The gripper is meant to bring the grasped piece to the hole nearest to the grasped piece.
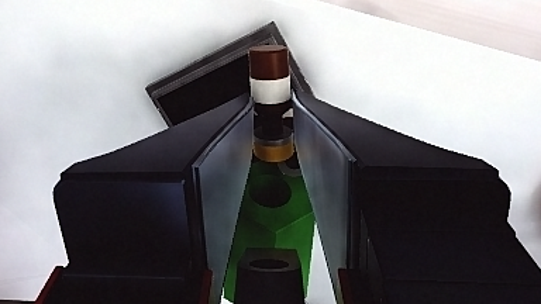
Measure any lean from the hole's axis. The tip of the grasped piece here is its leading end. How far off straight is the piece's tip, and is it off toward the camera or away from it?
9°, toward the camera
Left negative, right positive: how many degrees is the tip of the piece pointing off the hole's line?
8°
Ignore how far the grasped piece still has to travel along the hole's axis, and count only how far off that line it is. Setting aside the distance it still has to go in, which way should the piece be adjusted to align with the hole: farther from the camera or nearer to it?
Farther
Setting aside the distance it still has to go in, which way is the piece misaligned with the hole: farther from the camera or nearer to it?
Nearer
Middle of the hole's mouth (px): [269, 190]
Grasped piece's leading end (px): [273, 152]
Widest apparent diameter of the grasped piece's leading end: 40 px
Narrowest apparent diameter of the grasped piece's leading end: 19 px
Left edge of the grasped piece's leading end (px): [254, 152]
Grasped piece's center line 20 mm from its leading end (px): [271, 103]
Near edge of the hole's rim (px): [268, 207]
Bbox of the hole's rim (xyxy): [247, 174, 291, 207]
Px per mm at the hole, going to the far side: 1.7
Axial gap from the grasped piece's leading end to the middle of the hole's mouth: 21.2 mm
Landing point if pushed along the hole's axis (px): [270, 197]
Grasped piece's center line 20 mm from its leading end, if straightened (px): [277, 107]
